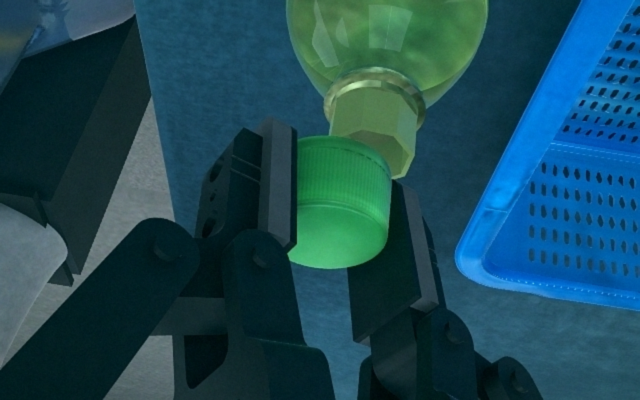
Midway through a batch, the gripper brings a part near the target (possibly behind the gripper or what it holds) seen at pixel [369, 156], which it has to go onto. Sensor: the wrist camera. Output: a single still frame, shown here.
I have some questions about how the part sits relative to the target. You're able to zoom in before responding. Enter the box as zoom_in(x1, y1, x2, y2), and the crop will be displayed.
zoom_in(170, 0, 450, 280)
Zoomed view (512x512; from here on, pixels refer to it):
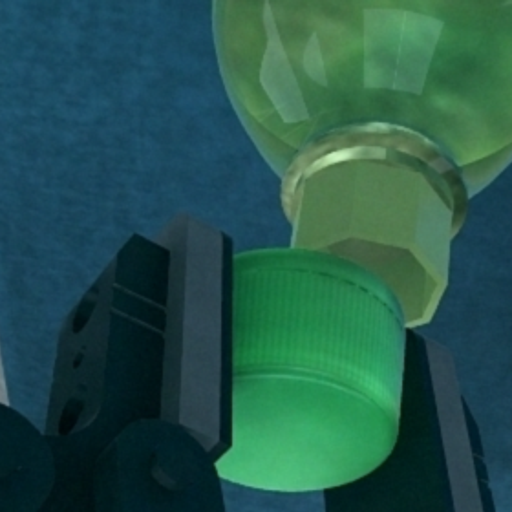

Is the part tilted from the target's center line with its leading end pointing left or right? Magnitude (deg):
Left, 3.5°

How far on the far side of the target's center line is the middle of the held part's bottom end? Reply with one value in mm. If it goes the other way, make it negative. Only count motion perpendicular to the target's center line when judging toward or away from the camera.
-13

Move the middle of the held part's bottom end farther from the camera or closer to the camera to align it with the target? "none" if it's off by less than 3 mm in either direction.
Farther
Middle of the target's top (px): (365, 286)
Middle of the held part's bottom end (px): (290, 322)
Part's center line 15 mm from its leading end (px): (283, 415)
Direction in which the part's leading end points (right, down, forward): [0.07, -0.81, 0.58]
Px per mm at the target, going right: 6.6
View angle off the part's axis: 52.1°
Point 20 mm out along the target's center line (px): (353, 393)
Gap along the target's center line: 19 mm
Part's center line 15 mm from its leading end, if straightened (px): (276, 414)
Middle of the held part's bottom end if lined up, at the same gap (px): (354, 386)
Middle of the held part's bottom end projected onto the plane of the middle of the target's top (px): (306, 220)
